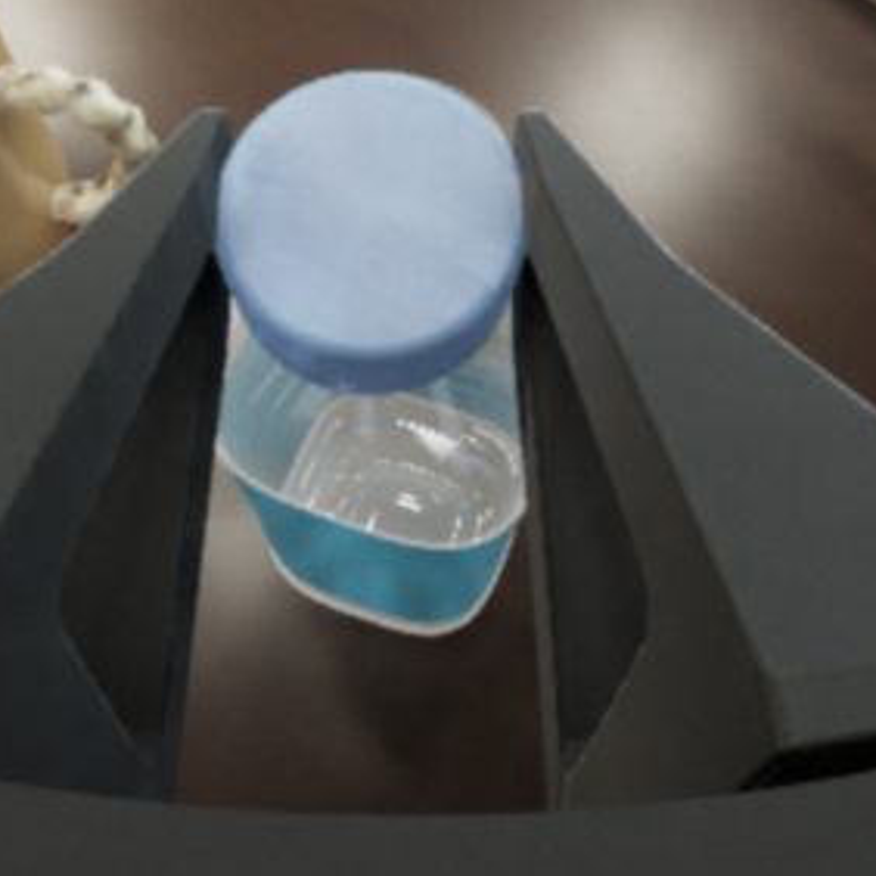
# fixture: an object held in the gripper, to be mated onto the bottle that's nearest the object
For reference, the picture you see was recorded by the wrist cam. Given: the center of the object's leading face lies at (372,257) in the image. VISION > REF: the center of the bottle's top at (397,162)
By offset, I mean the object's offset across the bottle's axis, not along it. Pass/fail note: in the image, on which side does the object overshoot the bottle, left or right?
Left
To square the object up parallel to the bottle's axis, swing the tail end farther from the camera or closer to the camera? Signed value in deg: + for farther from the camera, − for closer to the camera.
11
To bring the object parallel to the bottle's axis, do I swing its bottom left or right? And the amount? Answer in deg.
0 degrees
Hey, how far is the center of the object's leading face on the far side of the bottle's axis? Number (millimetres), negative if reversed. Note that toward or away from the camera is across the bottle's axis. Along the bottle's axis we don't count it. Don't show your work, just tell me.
-14
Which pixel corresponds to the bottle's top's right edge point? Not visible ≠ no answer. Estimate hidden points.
(513,157)
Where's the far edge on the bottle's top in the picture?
(394,71)
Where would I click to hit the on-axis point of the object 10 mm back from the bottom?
(370,227)
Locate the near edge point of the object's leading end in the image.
(374,396)
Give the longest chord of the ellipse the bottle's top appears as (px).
230
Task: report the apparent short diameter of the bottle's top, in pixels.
189
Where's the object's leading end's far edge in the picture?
(369,128)
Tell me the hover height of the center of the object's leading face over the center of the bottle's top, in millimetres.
3
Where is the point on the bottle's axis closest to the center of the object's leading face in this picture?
(397,148)
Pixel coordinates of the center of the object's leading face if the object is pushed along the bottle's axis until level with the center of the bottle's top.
(372,270)
